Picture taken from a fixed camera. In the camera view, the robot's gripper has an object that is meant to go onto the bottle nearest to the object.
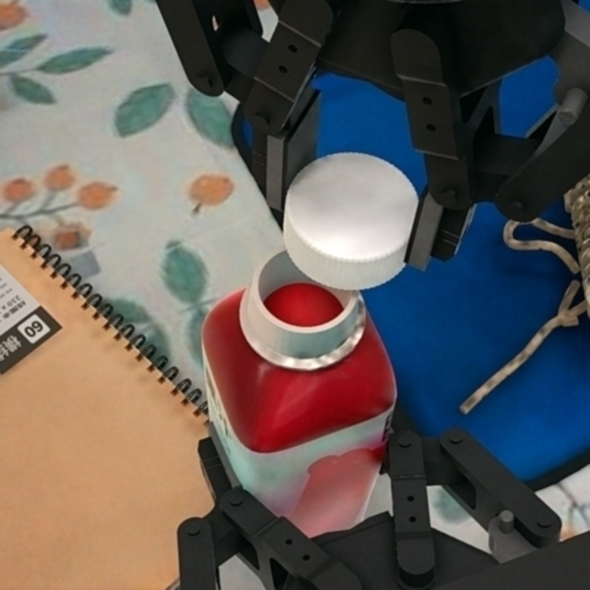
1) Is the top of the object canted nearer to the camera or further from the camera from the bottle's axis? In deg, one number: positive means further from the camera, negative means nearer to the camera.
+1

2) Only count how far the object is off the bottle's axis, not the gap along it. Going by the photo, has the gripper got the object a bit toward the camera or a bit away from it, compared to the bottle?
A bit away from the camera, 16 mm.

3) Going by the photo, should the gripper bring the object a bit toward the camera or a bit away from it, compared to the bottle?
A bit toward the camera, 16 mm.

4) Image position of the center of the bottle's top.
x=305, y=285

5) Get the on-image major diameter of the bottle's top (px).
107

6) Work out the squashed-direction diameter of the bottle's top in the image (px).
92

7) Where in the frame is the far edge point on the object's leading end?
x=354, y=182

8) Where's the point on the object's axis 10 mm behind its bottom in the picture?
x=351, y=216

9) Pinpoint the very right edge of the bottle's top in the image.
x=358, y=292

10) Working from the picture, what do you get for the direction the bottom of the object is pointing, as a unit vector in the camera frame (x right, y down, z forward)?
[-0.04, 0.52, 0.85]

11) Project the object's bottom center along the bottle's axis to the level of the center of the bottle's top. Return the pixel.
x=347, y=245
